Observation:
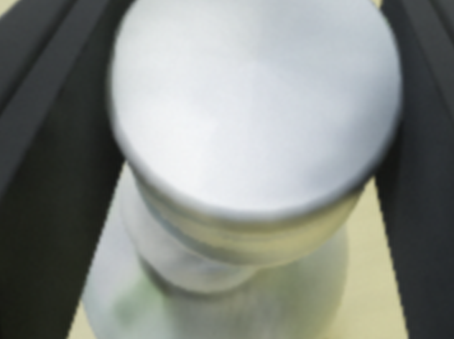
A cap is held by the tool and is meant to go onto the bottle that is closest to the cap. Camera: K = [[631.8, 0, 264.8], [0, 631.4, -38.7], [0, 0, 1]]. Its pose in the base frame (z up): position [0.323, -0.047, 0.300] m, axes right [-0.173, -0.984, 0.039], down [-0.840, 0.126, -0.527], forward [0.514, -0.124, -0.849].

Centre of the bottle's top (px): [204, 186]
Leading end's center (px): [251, 142]
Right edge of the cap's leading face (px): [367, 143]
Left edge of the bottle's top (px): [119, 186]
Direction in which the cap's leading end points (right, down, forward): [-0.04, 0.58, 0.82]
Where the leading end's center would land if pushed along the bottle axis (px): [247, 191]
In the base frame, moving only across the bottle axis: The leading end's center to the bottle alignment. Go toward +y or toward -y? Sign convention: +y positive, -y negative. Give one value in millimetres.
6.8
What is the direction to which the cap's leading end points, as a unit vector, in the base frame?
[-0.06, 0.01, -1.00]
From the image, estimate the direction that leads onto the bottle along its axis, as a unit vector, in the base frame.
[0.00, 0.00, -1.00]
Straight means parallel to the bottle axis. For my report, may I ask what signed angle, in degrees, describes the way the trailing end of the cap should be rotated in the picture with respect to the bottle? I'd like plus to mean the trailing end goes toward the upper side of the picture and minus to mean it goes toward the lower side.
-3.5°
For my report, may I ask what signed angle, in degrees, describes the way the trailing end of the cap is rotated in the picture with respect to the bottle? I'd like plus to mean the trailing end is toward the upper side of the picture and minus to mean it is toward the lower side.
+3.5°
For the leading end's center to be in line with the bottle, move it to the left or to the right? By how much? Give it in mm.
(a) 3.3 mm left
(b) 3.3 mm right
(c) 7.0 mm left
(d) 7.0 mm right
c
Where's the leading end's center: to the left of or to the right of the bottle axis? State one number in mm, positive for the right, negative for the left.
7.0
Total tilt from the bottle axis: 3.5 degrees
